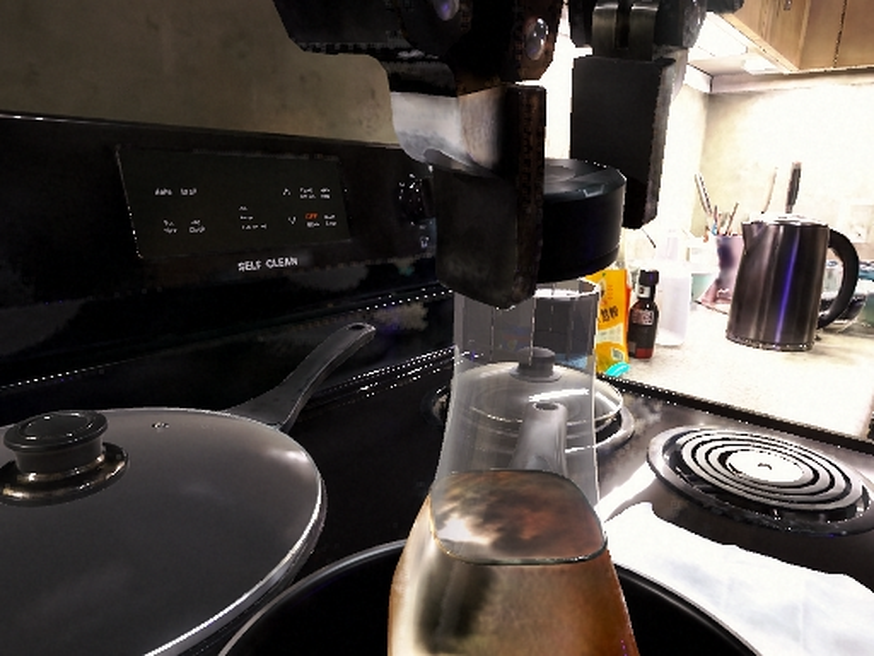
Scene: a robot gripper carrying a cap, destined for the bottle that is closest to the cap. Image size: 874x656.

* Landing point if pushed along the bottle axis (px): (528, 282)
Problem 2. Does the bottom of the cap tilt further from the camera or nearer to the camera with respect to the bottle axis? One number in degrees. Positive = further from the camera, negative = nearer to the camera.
+13
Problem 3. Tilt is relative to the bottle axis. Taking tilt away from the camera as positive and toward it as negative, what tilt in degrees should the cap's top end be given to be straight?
+13°
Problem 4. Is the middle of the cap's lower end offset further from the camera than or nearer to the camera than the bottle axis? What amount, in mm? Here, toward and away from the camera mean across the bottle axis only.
Hard to tell from this view: somewhere between 5.0 mm nearer and 5.0 mm further. I'd look again from closer, or from another side.
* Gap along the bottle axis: 6.2 mm
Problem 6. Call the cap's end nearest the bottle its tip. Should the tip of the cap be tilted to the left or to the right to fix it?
The tip should be tilted to the left.
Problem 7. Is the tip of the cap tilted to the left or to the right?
The tip is tilted to the right.
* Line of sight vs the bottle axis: 80°
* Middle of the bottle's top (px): (528, 282)
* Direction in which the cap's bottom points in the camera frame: [0.05, 0.88, 0.46]
